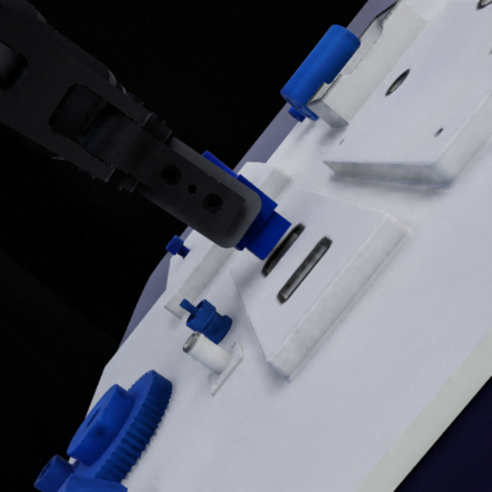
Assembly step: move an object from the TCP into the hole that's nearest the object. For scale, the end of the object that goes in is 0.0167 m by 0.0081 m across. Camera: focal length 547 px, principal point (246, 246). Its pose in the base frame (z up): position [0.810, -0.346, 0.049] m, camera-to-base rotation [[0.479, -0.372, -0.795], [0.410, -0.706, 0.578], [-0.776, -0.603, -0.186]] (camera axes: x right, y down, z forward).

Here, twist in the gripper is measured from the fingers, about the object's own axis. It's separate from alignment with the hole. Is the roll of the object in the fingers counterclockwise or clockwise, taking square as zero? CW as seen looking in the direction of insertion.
Counterclockwise
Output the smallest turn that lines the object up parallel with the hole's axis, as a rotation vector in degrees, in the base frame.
[3, 3, 0]
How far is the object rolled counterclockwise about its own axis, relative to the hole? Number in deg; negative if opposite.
+9
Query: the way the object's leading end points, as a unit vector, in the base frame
[0.05, -0.05, -1.00]
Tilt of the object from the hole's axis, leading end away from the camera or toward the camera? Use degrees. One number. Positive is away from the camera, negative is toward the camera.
-4
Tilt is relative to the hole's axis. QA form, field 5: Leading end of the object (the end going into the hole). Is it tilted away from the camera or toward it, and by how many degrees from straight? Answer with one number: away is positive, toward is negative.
-4°
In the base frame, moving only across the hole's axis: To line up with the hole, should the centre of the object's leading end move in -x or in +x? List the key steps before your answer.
Move down in the image ≈ 0.5 mm, along [-0.62, -0.79, 0.00]
Move away from the camera ≈ 0.7 mm, along [-0.79, 0.62, 0.00]
x: 0.5 × -0.62 + 0.7 × -0.79 = -0.9 mm
=> -x
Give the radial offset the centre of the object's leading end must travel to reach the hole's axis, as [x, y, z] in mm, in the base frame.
[-0.9, 0.1, 0.0]
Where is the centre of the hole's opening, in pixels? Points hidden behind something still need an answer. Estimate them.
(282, 249)
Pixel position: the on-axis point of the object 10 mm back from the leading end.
(254, 225)
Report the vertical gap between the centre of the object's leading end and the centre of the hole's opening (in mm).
3.7 mm
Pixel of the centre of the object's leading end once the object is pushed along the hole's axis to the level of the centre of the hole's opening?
(283, 248)
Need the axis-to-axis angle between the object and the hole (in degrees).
4°
